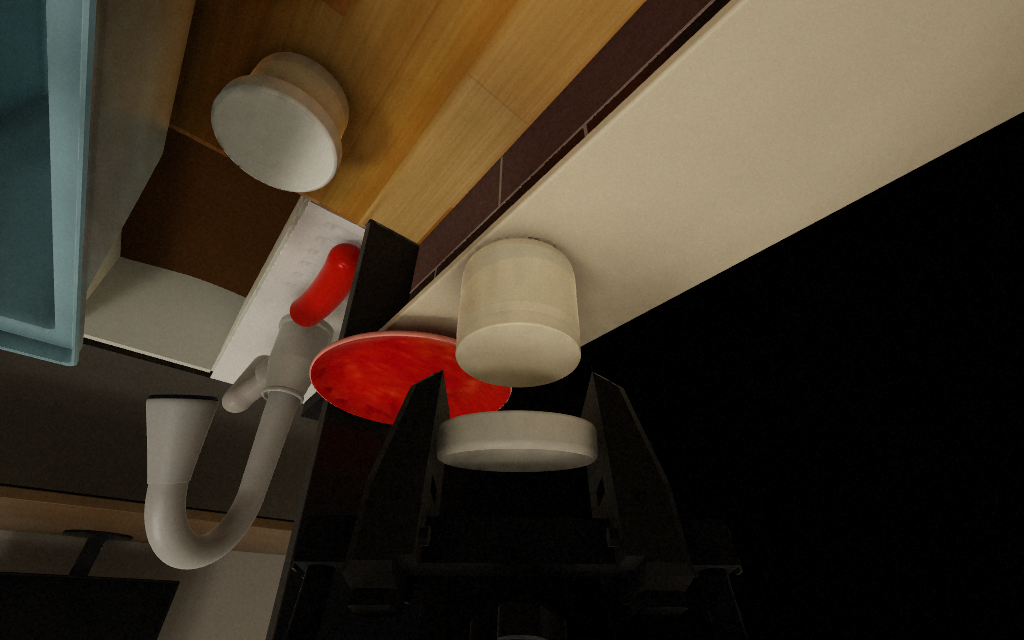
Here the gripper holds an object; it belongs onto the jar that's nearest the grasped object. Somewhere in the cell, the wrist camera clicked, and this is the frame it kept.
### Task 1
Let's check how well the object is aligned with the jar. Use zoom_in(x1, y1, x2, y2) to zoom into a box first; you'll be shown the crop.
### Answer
zoom_in(410, 280, 650, 520)
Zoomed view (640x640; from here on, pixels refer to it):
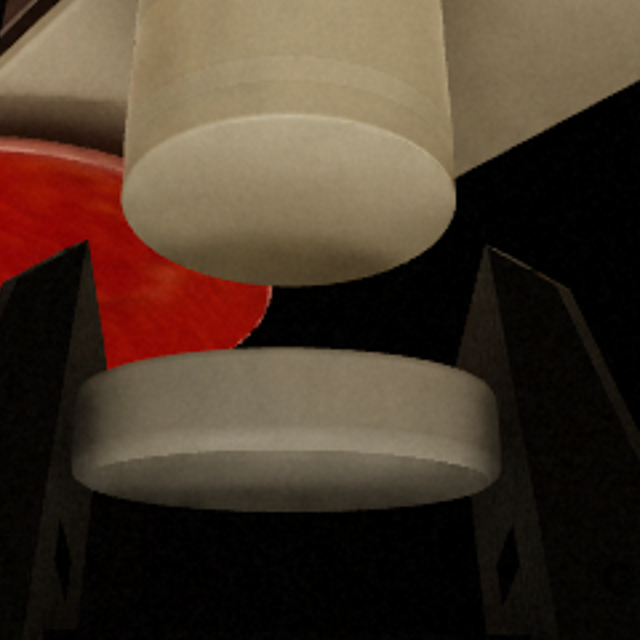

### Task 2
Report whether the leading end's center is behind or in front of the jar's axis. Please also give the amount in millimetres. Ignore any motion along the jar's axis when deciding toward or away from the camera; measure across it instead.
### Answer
behind, 3.1 mm

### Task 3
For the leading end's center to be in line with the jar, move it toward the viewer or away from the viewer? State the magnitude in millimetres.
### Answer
toward, 3.1 mm

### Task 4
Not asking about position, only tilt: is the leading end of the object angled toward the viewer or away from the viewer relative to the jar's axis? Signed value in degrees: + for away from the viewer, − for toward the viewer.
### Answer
-9
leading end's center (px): (285, 400)
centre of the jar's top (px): (288, 212)
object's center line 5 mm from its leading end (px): (285, 448)
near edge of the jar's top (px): (288, 116)
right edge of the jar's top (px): (456, 214)
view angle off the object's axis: 78°
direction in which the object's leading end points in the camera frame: [0.01, -0.89, 0.45]
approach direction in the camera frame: [0.01, -0.81, 0.58]

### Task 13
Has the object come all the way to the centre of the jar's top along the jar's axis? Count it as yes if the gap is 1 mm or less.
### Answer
no
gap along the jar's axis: 21.7 mm
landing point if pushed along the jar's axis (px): (286, 225)
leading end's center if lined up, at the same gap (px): (286, 390)
